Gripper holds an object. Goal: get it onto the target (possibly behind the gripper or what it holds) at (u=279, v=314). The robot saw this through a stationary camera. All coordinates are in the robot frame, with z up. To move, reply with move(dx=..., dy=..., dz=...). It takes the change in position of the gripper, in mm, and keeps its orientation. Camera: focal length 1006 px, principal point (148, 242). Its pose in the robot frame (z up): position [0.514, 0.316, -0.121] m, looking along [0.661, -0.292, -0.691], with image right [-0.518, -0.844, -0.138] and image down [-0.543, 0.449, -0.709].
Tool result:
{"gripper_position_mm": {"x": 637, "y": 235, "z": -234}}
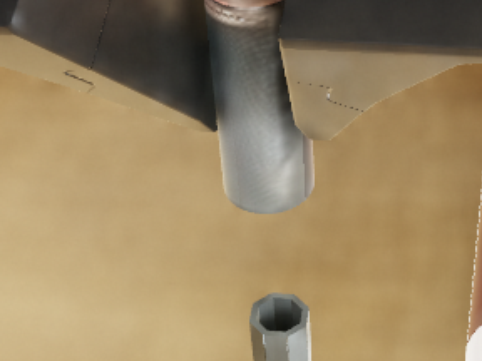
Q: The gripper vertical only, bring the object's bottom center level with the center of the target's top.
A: move(dx=0, dy=0, dz=-34)
